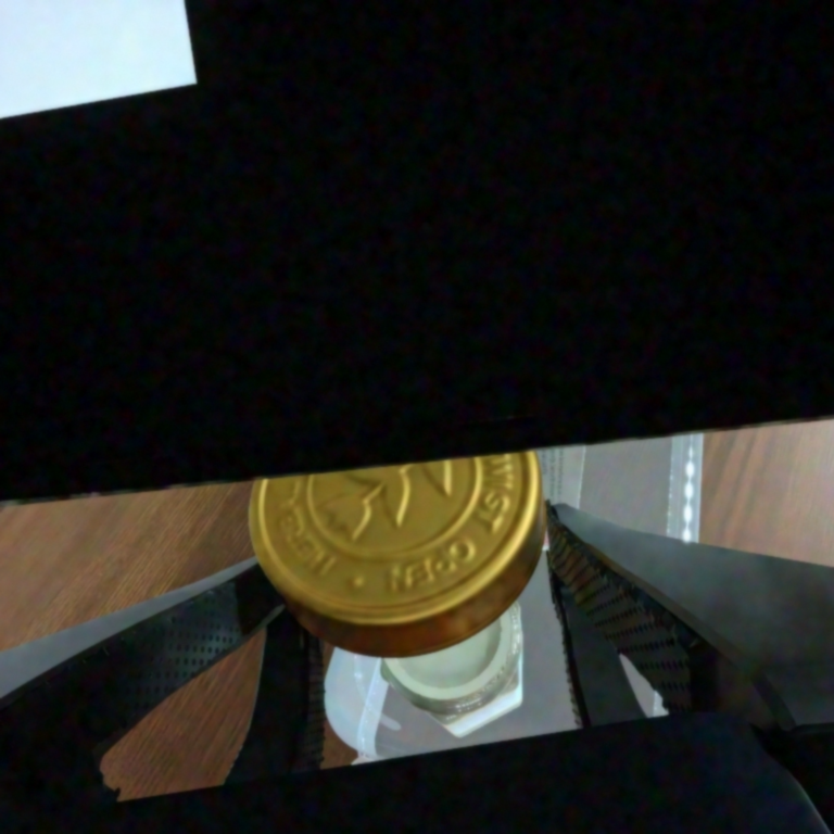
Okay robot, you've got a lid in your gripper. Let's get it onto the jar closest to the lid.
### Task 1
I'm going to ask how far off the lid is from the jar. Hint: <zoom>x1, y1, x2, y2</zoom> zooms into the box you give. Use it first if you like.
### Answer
<zoom>160, 290, 680, 810</zoom>
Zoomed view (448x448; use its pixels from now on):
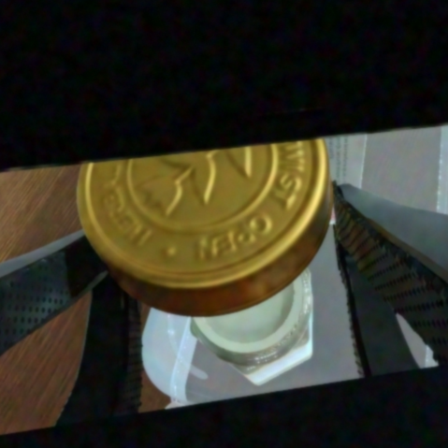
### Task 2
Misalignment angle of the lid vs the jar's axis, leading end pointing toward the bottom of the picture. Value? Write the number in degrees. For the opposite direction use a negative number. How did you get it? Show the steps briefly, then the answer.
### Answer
Leading end at (210, 195)
10 mm back along its center line: (198, 162)
If it were straight, that would be at (198, 169)
The difference has a component of 6.8 px toward the top of the picture
At about 5.88 px/mm, that's 6.8 / 5.88 = 1.2 mm
Its tail end leans asin(1.2 / 10) = 7° that way, so its leading end points toward the bottom of the picture
Final answer: 7
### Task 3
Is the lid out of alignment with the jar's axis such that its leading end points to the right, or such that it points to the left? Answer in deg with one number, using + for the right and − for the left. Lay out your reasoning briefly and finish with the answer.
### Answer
Leading end at (210, 195)
10 mm back along its center line: (198, 162)
If it were straight, that would be at (198, 169)
The difference has a component of 0.4 px to the right
At about 6.43 px/mm, that's 0.4 / 6.43 = 0.1 mm
Its tail end leans asin(0.1 / 10) = 1° that way, so its leading end points to the left
Final answer: -1
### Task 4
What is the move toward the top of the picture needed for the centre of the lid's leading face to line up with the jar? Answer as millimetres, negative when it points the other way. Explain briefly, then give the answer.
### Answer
Leading end at (210, 195), jar at (244, 290)
Gap along the axis ≈ 85.1 mm
Pushed straight on, it lands at (264, 309)
Its miss has a component of 20.1 px toward the bottom of the picture
Scale that way ≈ 3.4 px/mm
Offset = 20.1 / 3.4 = 5.9 mm
Final answer: 5.9
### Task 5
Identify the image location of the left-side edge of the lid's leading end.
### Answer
(95, 203)
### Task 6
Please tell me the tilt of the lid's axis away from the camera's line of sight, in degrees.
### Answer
32
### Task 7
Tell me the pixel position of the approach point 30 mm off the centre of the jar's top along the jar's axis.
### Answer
(229, 260)
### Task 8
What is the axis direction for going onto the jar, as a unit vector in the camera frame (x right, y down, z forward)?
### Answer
[0.17, 0.54, 0.83]
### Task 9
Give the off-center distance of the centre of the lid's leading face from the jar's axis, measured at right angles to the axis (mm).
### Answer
8.2
